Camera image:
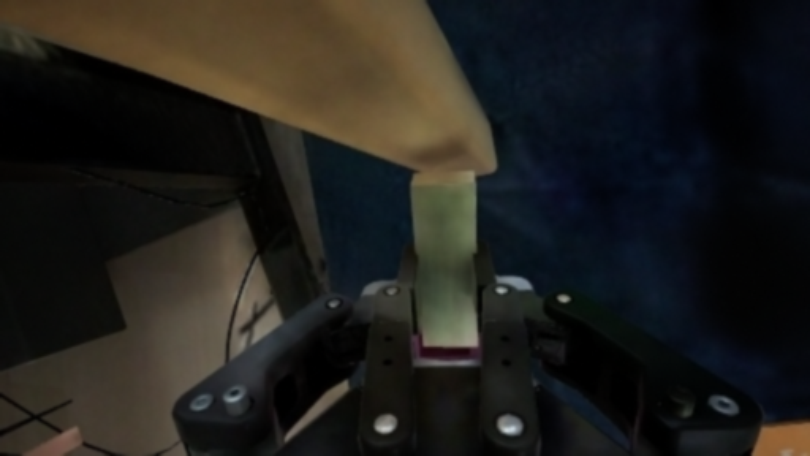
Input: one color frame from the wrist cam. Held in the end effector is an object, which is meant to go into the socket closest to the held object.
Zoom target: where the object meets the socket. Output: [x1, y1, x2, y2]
[310, 120, 590, 400]
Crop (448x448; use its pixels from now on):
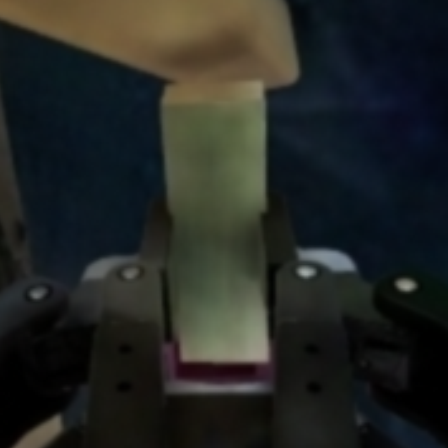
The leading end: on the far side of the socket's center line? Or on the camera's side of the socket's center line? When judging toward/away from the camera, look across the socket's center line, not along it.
Camera's side
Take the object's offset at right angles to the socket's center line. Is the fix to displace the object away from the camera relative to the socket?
Yes
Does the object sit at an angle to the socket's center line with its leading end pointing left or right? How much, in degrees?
0°
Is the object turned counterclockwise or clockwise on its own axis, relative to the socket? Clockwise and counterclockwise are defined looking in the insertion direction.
Clockwise
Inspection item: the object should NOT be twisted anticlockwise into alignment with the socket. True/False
False
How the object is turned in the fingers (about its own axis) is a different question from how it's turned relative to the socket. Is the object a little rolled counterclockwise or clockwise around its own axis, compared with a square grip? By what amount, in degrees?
Clockwise, 2°
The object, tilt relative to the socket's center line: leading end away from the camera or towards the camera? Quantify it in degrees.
0°
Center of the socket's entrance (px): (215, 358)
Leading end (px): (225, 345)
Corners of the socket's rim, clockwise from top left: (173, 342), (255, 338), (261, 374), (174, 379)
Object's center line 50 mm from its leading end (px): (217, 187)
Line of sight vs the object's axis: 51°
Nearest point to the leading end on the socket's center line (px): (214, 339)
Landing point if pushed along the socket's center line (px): (226, 364)
